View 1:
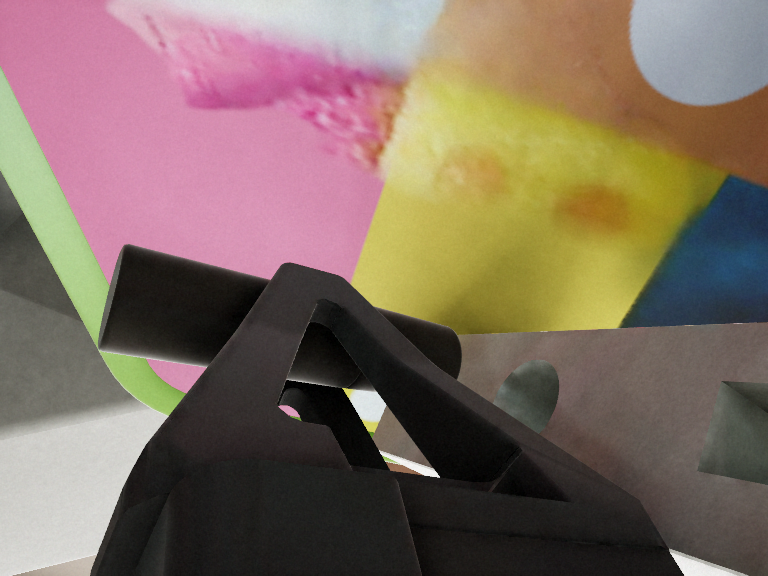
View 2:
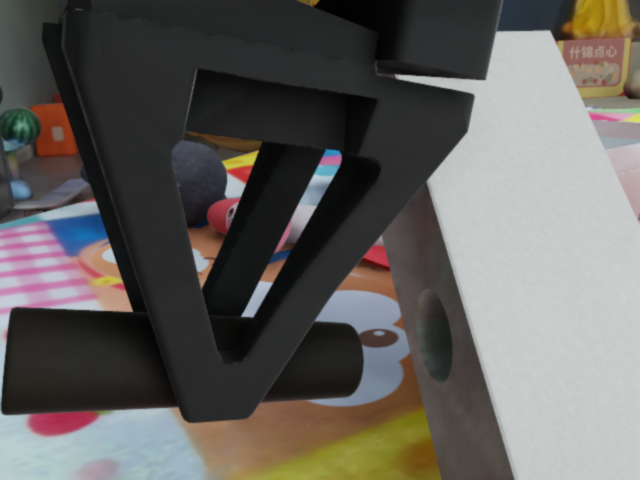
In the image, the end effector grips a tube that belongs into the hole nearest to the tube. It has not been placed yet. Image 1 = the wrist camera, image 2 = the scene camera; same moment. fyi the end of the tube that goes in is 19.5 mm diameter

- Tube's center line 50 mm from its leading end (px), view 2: [137, 360]
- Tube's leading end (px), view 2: [346, 359]
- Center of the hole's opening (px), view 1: [522, 402]
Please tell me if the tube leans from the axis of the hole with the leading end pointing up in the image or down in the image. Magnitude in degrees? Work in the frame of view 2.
Down, 7 degrees
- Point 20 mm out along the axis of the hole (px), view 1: [461, 367]
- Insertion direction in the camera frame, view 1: [0.81, 0.48, 0.34]
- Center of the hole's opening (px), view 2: [432, 335]
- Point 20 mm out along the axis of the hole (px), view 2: [357, 345]
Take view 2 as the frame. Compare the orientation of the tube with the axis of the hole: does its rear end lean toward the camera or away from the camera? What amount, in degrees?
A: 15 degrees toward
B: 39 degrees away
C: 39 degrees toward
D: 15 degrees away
A
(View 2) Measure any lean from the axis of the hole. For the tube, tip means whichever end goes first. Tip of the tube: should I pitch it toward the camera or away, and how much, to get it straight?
Toward, 15°
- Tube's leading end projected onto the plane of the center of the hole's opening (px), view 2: [437, 347]
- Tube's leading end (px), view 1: [441, 363]
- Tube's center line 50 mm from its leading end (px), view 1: [238, 322]
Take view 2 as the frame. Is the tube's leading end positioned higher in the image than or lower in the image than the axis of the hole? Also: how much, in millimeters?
Lower, 3.2 mm
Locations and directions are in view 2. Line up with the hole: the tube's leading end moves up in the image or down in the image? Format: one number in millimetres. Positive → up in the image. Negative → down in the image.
+3.2
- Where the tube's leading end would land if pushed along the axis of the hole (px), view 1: [513, 404]
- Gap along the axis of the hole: 23.6 mm
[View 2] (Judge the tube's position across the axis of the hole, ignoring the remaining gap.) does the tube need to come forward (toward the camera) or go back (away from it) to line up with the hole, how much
back, 1.6 mm
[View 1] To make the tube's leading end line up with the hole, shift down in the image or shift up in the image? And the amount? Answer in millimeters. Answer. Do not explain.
Up, 1.5 mm
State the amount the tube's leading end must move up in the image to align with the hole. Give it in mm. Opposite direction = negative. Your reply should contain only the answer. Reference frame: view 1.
+1.5
